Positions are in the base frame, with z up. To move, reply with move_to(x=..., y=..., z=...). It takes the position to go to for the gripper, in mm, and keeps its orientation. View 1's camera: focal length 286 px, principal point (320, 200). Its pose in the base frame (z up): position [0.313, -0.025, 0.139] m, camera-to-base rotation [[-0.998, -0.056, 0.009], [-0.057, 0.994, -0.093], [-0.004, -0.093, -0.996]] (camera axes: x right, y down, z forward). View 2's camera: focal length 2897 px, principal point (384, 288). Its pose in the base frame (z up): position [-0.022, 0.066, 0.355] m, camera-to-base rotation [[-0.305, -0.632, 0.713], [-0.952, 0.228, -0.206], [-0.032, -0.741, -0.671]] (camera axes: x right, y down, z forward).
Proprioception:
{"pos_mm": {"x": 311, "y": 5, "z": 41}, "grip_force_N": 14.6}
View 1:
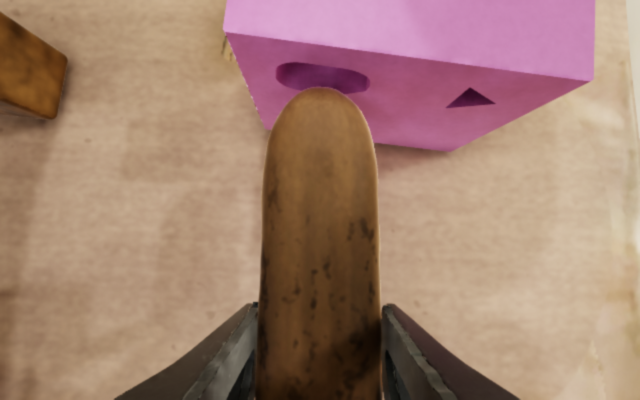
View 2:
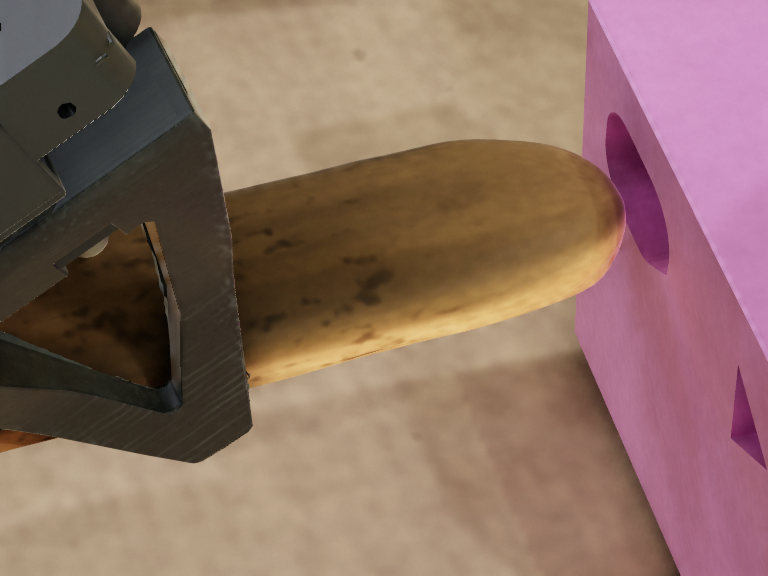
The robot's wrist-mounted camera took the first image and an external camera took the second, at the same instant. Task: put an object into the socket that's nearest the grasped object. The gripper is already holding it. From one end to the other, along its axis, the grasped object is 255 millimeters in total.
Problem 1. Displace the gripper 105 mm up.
move_to(x=311, y=5, z=146)
